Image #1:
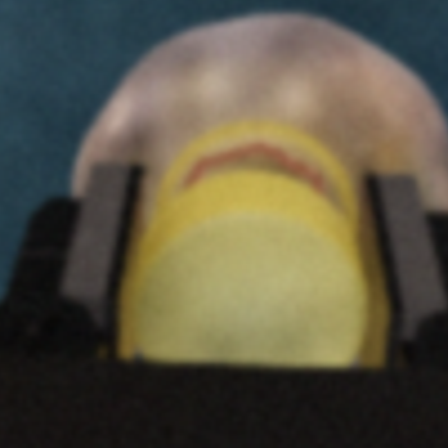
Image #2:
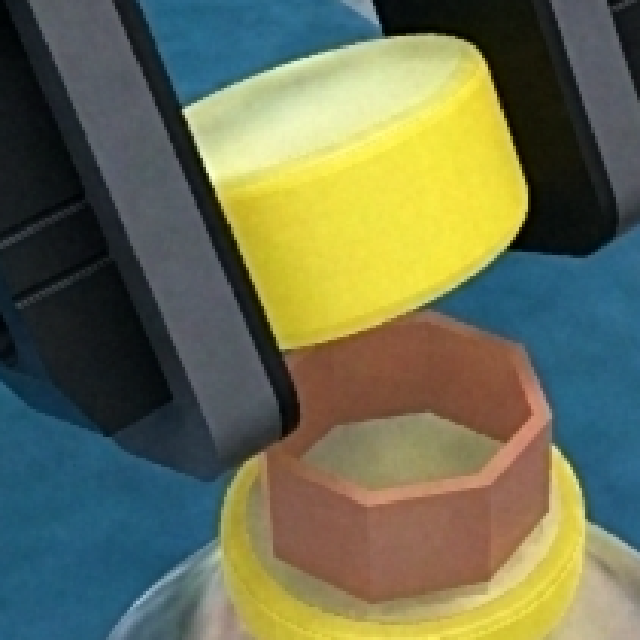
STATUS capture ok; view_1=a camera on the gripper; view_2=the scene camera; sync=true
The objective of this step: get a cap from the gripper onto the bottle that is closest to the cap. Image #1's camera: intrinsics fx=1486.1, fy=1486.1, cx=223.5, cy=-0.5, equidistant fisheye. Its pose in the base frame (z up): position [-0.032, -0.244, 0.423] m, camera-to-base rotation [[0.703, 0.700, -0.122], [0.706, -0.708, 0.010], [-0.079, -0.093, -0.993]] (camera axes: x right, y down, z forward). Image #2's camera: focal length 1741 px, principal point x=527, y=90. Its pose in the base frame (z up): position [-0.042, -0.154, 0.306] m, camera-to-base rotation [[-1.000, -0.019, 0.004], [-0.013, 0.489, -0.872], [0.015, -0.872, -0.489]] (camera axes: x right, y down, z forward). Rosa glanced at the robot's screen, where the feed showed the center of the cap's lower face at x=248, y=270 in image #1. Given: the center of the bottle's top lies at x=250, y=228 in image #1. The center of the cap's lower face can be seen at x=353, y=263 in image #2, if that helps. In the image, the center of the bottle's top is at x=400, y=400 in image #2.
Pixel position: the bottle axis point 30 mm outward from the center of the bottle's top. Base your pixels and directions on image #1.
x=234, y=243

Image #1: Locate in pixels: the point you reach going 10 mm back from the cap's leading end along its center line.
x=249, y=304

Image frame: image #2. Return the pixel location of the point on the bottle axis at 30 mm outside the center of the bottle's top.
x=392, y=68

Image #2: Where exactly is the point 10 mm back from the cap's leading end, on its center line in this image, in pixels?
x=311, y=147

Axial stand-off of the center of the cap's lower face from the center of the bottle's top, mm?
10.8 mm

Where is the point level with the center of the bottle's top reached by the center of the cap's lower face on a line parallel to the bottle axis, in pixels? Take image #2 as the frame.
x=357, y=373

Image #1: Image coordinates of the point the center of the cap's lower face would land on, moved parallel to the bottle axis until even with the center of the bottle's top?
x=253, y=263

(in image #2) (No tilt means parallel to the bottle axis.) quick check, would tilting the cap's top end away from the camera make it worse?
yes

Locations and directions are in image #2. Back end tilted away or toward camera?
away

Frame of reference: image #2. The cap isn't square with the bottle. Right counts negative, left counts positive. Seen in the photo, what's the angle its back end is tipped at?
16.4°

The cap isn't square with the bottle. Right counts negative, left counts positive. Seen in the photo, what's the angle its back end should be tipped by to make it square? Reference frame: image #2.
-16.4°

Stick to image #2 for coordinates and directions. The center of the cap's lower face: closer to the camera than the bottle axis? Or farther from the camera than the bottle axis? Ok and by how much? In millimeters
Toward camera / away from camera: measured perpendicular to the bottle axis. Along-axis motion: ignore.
Farther, 3.6 mm

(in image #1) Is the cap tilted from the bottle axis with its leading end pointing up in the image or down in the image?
Up

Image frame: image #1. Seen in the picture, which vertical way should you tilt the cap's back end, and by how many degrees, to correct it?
Up, 20.6°
